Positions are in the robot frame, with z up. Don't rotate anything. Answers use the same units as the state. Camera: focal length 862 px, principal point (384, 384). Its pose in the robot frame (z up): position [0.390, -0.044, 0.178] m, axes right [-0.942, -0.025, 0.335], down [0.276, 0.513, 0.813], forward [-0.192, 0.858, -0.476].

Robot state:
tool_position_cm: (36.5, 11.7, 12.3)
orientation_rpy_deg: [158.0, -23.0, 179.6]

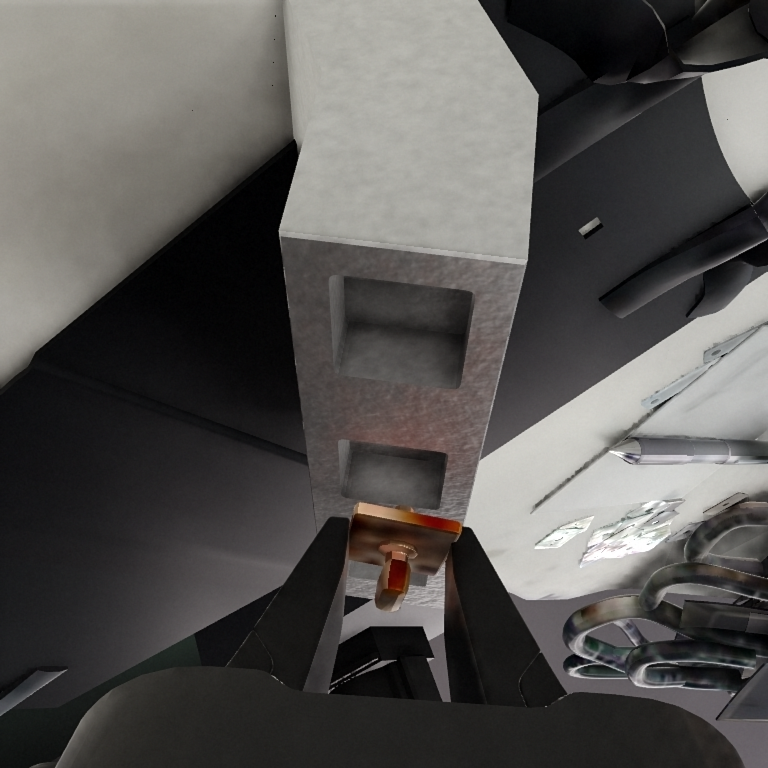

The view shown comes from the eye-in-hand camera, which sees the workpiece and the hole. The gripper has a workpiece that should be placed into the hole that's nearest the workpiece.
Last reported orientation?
[158.0, -23.0, 179.6]
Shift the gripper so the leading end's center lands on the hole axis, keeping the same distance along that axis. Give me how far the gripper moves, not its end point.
(0.3, -0.1, -0.2)
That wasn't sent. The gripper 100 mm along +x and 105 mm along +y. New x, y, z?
(46.5, 22.2, 12.3)
